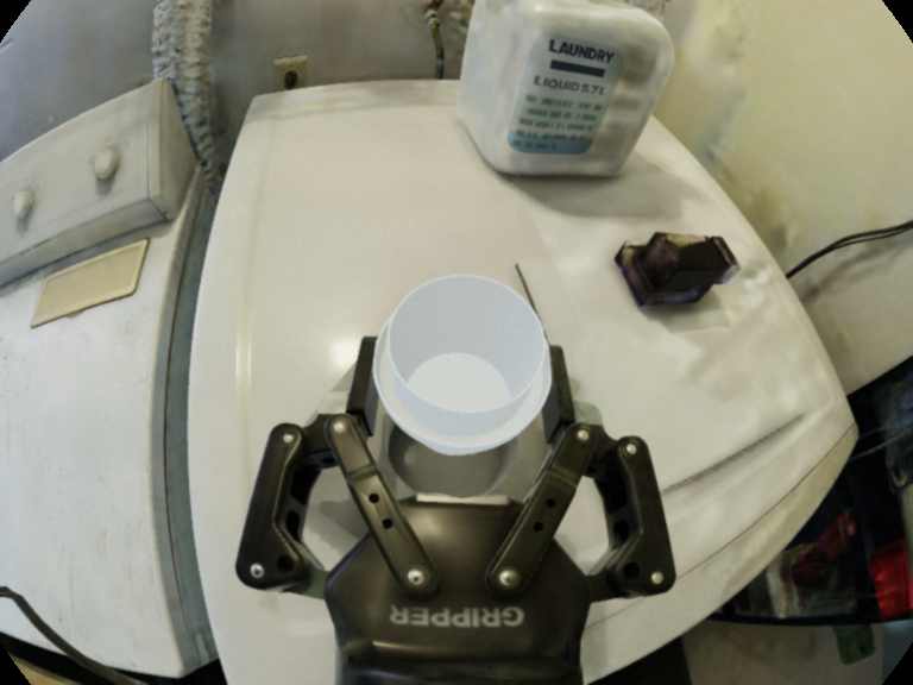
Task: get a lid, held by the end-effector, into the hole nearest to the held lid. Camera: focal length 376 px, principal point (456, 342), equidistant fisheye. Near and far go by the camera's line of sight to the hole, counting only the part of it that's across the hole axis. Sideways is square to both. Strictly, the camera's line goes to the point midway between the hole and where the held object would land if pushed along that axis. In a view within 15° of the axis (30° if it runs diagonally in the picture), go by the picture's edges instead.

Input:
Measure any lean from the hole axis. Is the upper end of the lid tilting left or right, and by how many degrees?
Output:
Left, 4 degrees

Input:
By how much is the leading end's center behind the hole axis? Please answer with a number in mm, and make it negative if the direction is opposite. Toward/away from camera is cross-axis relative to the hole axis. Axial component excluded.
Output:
17.5

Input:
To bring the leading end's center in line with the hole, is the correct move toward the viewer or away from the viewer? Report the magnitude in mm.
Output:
17.5 mm toward

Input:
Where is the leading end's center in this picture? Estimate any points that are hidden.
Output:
(457, 400)

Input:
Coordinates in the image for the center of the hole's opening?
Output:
(452, 436)

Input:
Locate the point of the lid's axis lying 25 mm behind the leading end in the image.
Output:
(460, 381)

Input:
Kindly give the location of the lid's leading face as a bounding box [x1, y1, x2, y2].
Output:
[400, 351, 512, 455]

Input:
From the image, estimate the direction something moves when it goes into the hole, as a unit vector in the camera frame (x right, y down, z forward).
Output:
[-0.12, 0.49, 0.87]

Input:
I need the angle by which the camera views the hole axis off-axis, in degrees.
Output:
16

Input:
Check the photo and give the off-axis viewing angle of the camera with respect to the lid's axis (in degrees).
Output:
21

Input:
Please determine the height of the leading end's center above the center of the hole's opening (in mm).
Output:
3.1

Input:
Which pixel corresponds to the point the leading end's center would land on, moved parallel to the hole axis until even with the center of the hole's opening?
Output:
(456, 403)

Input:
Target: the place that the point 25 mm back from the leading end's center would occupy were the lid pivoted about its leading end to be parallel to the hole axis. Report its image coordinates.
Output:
(464, 381)
